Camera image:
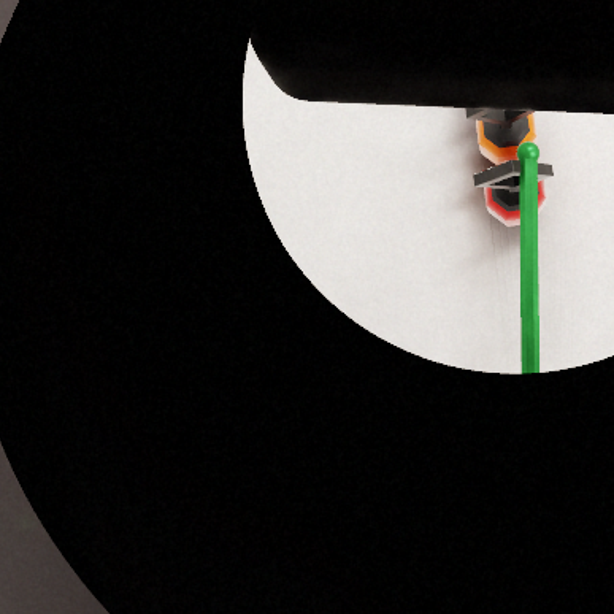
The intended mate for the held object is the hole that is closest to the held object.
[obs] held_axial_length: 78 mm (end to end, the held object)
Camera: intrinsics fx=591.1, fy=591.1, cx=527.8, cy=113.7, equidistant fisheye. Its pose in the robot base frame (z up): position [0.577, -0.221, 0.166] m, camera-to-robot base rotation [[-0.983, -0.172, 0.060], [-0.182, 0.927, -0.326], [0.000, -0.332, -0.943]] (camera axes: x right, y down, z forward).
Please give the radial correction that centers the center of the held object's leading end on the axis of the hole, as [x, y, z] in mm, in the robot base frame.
[4.1, 1.4, -6.8]
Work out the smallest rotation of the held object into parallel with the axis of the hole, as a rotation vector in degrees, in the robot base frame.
[1, 0, 8]
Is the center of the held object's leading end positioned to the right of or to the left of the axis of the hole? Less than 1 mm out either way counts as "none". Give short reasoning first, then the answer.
Leading end at (528, 141), hole at (504, 113)
Gap along the axis ≈ 10.0 mm
Pushed straight in, it lands at (522, 101)
Its miss has a component of 18.9 px to the right
Scale that way ≈ 4.17 px/mm
Offset = 18.9 / 4.17 = 4.5 mm
Final answer: Right
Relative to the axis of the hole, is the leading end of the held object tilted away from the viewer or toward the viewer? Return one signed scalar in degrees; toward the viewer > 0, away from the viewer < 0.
0
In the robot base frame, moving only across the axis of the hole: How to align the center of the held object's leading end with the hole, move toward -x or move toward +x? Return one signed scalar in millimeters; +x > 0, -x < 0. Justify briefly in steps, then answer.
Move to the right ≈ -4.5 mm, along [-0.95, -0.32, 0.03]
Move away from the viewer ≈ 6.7 mm, along [-0.02, -0.01, -1.00]
x: -4.5 × -0.95 + 6.7 × -0.02 = 4.1 mm
Final answer: 4.1
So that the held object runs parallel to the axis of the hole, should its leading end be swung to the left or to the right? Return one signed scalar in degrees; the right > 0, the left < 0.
-8
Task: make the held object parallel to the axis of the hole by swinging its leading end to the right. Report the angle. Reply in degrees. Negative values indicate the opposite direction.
-8
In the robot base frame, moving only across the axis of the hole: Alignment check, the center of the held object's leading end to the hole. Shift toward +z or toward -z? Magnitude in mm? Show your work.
Move to the right ≈ -4.5 mm, along [-0.95, -0.32, 0.03]
Move away from the viewer ≈ 6.7 mm, along [-0.02, -0.01, -1.00]
z: -4.5 × 0.03 + 6.7 × -1.0 = -6.8 mm
Final answer: -z, 6.8 mm
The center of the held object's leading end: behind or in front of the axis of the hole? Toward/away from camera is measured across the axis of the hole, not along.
In front
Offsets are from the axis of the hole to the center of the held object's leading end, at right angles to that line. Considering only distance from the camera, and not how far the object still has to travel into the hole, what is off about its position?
It is too close to the camera
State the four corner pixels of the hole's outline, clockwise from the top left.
(480, 116), (503, 105), (528, 110), (505, 121)
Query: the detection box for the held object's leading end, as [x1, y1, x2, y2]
[517, 138, 538, 144]
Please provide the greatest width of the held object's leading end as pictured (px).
21 px
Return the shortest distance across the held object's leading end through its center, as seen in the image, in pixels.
6 px
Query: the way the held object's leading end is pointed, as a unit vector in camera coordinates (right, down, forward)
[-0.01, -0.95, 0.32]
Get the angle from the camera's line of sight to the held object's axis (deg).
74°
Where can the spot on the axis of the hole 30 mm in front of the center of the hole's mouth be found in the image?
(521, 234)
